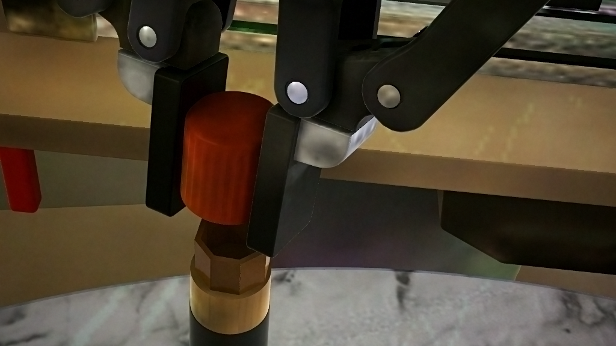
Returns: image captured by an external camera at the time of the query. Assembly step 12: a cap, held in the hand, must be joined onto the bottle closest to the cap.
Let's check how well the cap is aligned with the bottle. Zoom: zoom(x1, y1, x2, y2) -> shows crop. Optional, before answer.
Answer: zoom(90, 120, 300, 330)
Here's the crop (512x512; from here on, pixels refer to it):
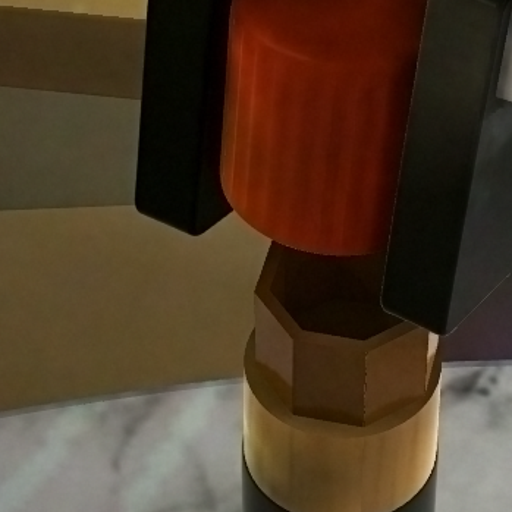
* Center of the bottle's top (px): x=349, y=279
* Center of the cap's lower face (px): x=336, y=175
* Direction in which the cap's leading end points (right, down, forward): [-0.10, 0.77, 0.62]
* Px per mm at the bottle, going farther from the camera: 7.5
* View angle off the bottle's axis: 42 degrees
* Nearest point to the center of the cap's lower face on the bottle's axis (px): x=350, y=213
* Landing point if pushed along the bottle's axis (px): x=335, y=242
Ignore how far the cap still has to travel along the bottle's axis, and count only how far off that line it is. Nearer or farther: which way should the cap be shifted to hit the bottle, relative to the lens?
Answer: Nearer
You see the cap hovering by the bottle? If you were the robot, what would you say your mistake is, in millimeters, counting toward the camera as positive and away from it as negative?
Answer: -5 mm
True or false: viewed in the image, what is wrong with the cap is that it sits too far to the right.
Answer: False
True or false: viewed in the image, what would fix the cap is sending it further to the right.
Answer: True
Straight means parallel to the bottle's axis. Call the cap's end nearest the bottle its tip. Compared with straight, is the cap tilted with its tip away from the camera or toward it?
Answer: It's tilted with its tip toward the camera.
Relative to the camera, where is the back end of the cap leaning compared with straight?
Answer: Away from the camera
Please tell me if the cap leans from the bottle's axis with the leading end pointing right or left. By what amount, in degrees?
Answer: 2 degrees left
